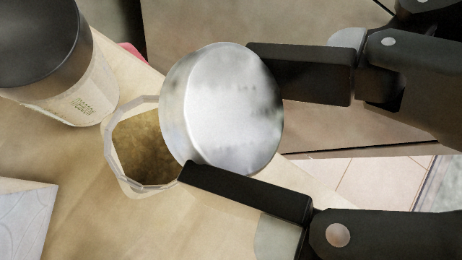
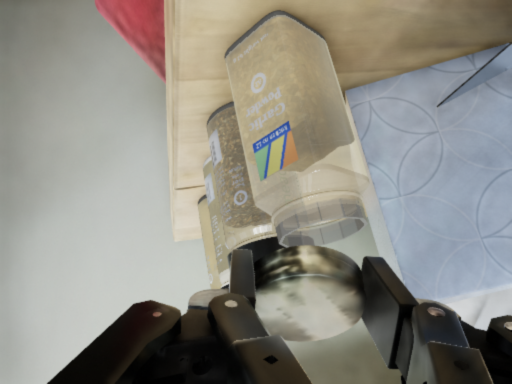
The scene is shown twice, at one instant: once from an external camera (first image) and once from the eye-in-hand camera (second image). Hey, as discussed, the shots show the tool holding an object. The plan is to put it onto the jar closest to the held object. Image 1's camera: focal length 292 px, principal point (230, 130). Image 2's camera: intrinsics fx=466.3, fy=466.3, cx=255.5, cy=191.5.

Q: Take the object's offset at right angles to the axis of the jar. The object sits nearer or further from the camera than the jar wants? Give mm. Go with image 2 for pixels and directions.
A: Nearer, 18.8 mm.
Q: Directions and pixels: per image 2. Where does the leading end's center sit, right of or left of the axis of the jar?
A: Left
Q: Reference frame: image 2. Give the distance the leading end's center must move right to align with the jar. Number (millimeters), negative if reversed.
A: 12.3
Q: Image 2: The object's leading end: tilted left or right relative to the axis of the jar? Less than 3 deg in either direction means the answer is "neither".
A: Right
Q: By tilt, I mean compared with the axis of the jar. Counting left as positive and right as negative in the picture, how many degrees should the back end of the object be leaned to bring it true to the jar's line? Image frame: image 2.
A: -5°
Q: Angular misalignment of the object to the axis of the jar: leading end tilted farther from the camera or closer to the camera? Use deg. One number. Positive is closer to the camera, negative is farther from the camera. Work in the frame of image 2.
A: -27
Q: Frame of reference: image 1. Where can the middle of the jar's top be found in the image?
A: (155, 141)
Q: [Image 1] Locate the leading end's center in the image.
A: (218, 114)
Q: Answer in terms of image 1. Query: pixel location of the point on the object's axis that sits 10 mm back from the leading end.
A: (237, 110)
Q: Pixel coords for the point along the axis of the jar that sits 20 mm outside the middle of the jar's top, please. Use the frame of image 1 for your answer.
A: (153, 136)
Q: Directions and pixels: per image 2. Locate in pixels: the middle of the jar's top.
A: (322, 233)
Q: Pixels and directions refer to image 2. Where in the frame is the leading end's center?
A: (302, 284)
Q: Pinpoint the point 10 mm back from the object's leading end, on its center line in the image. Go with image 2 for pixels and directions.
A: (305, 307)
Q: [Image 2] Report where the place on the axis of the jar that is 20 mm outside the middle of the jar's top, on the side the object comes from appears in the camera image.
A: (334, 280)
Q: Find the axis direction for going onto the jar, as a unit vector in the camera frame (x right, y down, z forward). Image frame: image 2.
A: [-0.18, -0.91, 0.38]
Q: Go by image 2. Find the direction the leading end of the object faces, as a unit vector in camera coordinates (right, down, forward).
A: [-0.01, -0.67, 0.74]
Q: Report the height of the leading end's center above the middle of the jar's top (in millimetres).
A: 22.3 mm
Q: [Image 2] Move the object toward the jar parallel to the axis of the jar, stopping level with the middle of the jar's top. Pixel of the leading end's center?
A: (290, 228)
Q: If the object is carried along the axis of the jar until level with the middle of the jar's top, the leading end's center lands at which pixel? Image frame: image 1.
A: (208, 123)
